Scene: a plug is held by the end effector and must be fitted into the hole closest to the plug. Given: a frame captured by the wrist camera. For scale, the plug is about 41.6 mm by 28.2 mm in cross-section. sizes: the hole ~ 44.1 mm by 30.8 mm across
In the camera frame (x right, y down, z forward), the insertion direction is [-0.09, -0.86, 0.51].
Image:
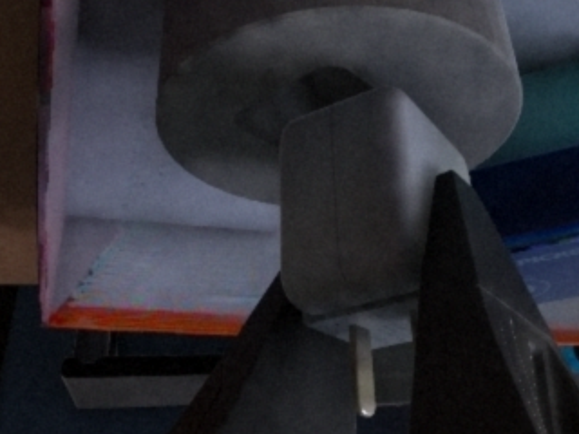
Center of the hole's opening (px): (343, 131)
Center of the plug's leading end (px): (377, 134)
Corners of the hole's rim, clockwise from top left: (224, 120), (333, 59), (449, 141), (350, 185)
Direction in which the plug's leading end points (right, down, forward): [-0.08, -0.85, 0.51]
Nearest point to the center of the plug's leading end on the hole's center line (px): (344, 144)
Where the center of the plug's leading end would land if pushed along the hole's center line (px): (376, 121)

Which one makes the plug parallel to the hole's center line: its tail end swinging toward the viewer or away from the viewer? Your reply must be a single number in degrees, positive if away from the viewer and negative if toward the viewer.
0

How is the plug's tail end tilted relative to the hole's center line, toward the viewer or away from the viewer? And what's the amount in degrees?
0°

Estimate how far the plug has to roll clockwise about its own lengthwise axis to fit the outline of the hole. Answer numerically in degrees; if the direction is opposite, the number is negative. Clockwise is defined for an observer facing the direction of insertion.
-8

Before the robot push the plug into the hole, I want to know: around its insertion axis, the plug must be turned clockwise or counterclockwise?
Counterclockwise

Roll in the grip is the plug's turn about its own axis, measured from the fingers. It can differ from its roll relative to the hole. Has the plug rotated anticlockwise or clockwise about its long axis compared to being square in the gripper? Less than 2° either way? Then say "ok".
Clockwise

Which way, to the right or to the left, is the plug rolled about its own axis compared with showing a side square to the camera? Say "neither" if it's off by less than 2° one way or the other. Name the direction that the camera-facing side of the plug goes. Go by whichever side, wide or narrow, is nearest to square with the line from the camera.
Left

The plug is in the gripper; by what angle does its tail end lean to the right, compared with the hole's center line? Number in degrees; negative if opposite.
-1

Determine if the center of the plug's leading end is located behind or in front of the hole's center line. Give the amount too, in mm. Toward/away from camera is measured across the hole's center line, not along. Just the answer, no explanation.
In front, 2.8 mm

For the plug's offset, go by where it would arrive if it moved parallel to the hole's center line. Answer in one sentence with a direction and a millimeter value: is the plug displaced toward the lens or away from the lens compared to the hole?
It is displaced 2.8 mm toward the lens.
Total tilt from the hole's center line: 1°
